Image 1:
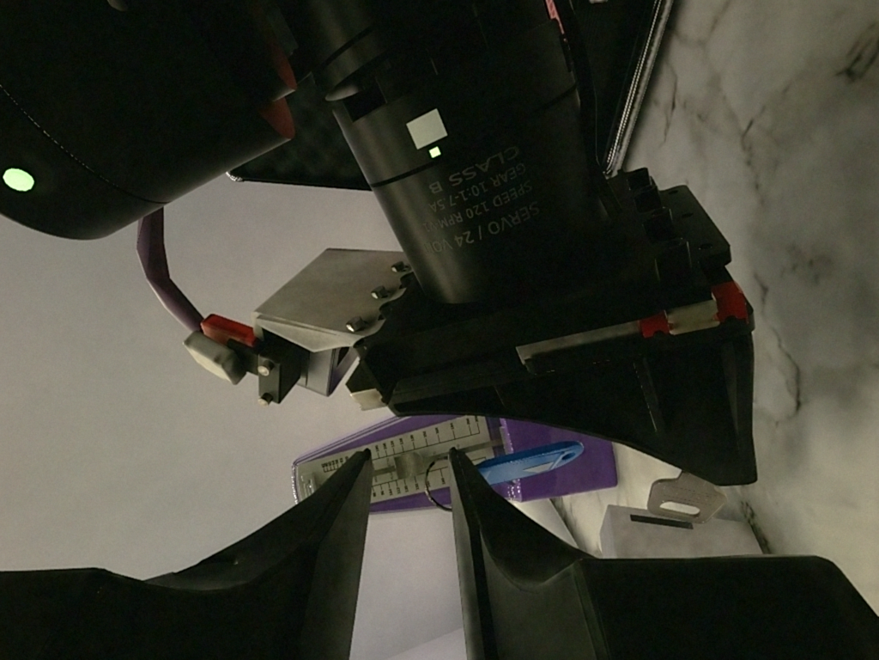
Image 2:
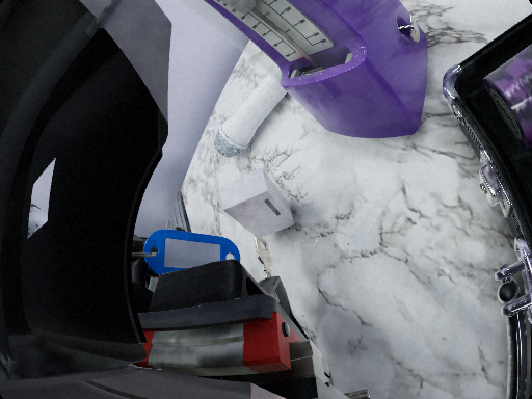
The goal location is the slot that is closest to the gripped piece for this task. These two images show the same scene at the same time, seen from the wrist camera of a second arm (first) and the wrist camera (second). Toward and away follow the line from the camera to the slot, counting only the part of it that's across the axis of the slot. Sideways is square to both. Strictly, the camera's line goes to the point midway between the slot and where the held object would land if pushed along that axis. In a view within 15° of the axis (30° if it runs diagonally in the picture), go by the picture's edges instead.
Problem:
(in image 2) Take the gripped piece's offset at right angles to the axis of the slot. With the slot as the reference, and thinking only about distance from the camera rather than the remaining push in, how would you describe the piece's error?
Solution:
Further from the camera than the target
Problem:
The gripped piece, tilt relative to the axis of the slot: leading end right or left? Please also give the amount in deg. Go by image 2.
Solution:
Left, 1°
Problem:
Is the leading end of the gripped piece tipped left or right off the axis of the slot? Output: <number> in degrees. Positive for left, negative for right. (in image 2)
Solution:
+1
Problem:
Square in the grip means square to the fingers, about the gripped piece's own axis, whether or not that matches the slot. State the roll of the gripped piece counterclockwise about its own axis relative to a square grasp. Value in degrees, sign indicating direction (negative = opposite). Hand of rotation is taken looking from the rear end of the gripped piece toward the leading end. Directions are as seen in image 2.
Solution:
+1
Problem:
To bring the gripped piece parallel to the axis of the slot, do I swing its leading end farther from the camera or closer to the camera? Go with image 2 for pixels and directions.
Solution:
Farther
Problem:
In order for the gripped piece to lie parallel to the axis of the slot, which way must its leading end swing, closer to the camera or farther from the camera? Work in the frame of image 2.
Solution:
Farther
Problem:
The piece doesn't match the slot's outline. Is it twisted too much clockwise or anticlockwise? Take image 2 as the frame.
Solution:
clockwise
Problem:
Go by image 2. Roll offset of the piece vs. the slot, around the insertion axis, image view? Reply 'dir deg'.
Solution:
cw 3
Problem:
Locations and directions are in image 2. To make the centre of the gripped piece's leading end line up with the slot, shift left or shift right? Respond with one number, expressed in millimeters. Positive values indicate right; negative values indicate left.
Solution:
+13.8
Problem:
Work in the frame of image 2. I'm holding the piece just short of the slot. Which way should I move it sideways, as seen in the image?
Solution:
Right.
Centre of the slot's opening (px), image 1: (661, 521)
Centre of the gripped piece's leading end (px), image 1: (674, 517)
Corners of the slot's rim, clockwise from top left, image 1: (629, 513), (691, 522), (694, 529), (630, 521)
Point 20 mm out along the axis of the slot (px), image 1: (672, 493)
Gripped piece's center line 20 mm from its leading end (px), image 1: (693, 485)
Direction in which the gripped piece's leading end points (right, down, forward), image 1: [-0.04, 0.82, 0.57]
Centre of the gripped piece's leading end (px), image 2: (260, 237)
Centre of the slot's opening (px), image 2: (272, 207)
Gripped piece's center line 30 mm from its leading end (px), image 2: (268, 277)
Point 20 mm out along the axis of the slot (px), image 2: (278, 229)
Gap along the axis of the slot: 22.6 mm
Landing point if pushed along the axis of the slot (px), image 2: (255, 212)
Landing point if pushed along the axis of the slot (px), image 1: (660, 549)
